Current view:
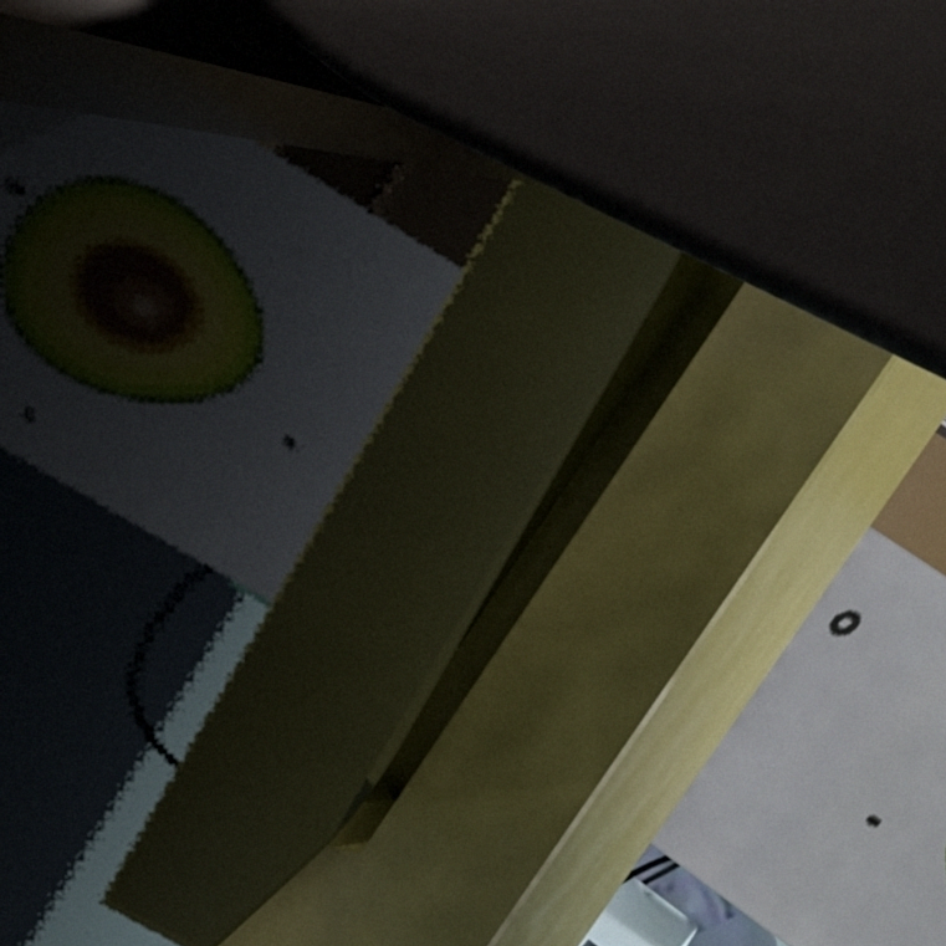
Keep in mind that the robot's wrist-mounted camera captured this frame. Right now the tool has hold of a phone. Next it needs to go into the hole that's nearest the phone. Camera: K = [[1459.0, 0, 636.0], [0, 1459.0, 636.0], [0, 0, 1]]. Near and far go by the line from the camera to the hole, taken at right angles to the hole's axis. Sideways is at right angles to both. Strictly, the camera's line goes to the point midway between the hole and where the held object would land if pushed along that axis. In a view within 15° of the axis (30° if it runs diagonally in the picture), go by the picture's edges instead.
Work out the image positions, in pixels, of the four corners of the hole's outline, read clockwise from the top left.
(686, 148), (791, 212), (353, 864), (260, 790)
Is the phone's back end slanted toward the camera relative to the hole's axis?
yes
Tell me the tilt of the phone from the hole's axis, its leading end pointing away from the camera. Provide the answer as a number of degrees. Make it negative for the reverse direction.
8.1
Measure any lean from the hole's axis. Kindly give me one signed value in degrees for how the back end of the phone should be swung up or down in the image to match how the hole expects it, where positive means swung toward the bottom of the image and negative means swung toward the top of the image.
-16.0°
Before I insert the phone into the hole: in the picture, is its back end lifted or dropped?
Dropped
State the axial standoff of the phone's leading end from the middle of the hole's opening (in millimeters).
9.4 mm
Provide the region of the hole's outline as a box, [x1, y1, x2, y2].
[260, 148, 791, 864]
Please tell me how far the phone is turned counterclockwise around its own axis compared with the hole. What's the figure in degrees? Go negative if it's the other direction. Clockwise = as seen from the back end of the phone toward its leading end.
0.3
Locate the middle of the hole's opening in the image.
(517, 511)
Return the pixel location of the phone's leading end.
(500, 508)
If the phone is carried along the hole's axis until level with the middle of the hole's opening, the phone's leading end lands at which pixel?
(530, 521)
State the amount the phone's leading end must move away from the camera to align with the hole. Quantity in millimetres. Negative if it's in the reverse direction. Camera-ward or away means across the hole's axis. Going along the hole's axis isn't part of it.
1.8
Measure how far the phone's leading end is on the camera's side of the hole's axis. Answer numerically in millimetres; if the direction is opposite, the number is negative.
1.8
